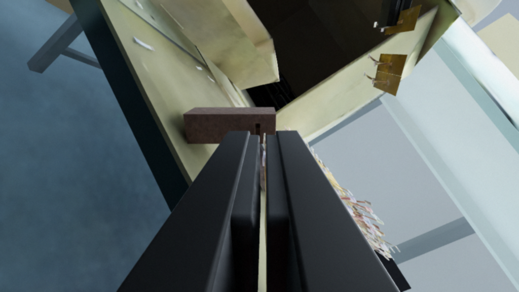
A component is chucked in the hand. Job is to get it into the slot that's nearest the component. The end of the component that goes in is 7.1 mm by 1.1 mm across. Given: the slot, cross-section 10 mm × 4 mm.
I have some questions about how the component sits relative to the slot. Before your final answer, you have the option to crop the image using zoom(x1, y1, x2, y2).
zoom(210, 90, 310, 190)
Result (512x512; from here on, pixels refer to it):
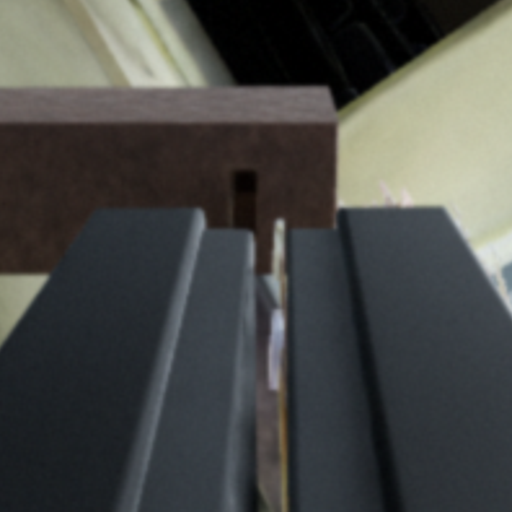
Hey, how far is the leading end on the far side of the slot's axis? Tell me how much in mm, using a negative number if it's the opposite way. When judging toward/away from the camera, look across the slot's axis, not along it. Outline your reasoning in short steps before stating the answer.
Leading end at (277, 243), slot at (243, 203)
Gap along the axis ≈ 2.3 mm
Pushed straight in, it lands at (277, 237)
Its miss has a component of 33.5 px farther from the camera
Scale that way ≈ 6.57 px/mm
Offset = 33.5 / 6.57 = 5.1 mm
Answer: 5.1
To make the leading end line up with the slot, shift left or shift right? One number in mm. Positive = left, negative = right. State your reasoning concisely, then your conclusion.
Leading end at (277, 243), slot at (243, 203)
Gap along the axis ≈ 2.3 mm
Pushed straight in, it lands at (277, 237)
Its miss has a component of 35.0 px right
Scale that way ≈ 6.85 px/mm
Offset = 35.0 / 6.85 = 5.1 mm
Answer: 5.1
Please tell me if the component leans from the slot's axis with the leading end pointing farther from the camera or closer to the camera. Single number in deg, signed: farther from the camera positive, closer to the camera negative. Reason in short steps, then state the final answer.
Leading end at (277, 243)
50 mm back along its center line: (282, 398)
If it were straight, that would be at (283, 408)
The difference has a component of 10.0 px closer to the camera
At about 9.09 px/mm, that's 10.0 / 9.09 = 1.1 mm
Its rear end leans asin(1.1 / 50) = 1° that way, so its leading end points farther from the camera
Answer: 1
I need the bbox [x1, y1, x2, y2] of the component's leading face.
[272, 219, 283, 266]
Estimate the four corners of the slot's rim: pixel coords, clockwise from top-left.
(229, 170), (256, 170), (256, 236), (230, 236)
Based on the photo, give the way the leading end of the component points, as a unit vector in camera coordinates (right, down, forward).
[0.01, -0.34, 0.94]
